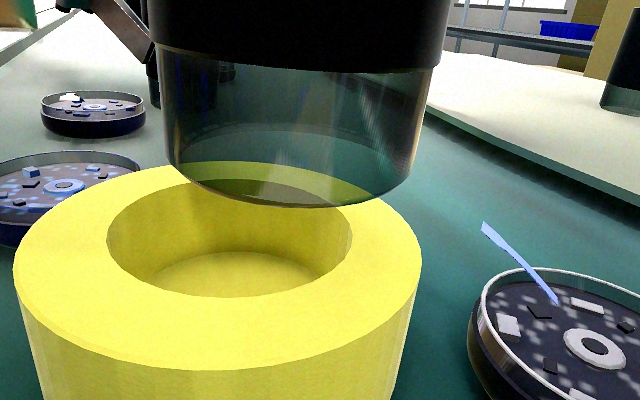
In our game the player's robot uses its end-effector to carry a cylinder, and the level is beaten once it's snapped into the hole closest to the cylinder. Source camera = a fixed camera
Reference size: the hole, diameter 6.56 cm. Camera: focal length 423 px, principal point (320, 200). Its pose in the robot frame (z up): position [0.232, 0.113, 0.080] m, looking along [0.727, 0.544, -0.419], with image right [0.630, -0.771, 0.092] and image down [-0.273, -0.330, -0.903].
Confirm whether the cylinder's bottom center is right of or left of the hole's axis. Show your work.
Bottom at (291, 160), hole at (236, 223)
Gap along the axis ≈ 21.9 mm
Pushed straight in, it lands at (286, 237)
Its miss has a component of 50.6 px right
Scale that way ≈ 3.66 px/mm
Offset = 50.6 / 3.66 = 13.8 mm
=> Right
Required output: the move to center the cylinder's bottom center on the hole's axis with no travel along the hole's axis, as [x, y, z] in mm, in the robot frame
[-5.1, 14.5, 0.0]
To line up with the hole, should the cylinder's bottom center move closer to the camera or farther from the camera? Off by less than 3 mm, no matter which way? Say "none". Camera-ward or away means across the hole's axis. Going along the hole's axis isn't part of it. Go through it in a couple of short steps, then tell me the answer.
Bottom at (291, 160), hole at (236, 223)
Gap along the axis ≈ 21.9 mm
Pushed straight in, it lands at (286, 237)
Its miss has a component of 12.0 px closer to the camera
Scale that way ≈ 1.78 px/mm
Offset = 12.0 / 1.78 = 6.7 mm
=> Farther
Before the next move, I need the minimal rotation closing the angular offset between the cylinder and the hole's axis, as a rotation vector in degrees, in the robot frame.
[1, 0, 0]
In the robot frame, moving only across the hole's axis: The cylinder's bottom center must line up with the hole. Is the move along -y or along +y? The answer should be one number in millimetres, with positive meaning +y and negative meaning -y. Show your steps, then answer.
Move right ≈ -13.8 mm, along [0.71, -0.70, 0.00]
Move farther from the camera ≈ 6.7 mm, along [0.70, 0.71, 0.00]
y: -13.8 × -0.7 + 6.7 × 0.71 = 14.4 mm
=> 14.4
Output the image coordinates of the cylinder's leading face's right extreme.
(400, 165)
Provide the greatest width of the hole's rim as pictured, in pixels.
245 px
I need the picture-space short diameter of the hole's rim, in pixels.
118 px
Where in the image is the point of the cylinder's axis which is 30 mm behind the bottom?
(299, 32)
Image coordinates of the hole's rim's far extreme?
(242, 179)
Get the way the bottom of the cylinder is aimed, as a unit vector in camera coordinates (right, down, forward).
[-0.09, 0.91, 0.41]
